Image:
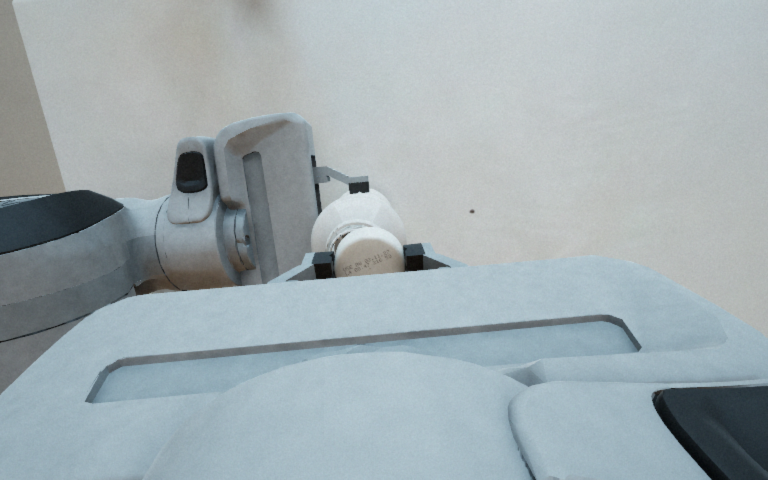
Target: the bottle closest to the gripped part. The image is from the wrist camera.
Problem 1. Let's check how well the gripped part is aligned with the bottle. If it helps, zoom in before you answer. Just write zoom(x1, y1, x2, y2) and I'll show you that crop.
zoom(290, 160, 450, 320)
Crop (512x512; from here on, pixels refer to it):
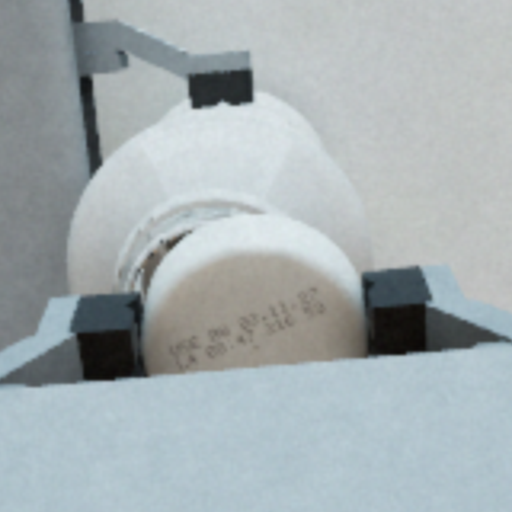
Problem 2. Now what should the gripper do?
Swing the gripped part's back end 10.5° toward the top of the picture, pivoting on its leading end. Move the gripped part 7.6 mm to the left. Then guide it straight on.
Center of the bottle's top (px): [213, 312]
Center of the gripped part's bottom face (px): [255, 316]
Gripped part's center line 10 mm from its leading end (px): [256, 342]
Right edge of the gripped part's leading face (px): [365, 315]
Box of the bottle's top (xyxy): [121, 222, 304, 398]
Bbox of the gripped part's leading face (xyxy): [145, 213, 365, 412]
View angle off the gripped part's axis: 25.2°
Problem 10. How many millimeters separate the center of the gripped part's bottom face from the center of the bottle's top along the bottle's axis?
Hard to tell when looking along the axis: roughly 1 to 21 mm. A look from the side would help.
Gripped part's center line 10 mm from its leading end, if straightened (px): [255, 332]
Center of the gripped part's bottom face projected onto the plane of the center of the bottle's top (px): [255, 308]
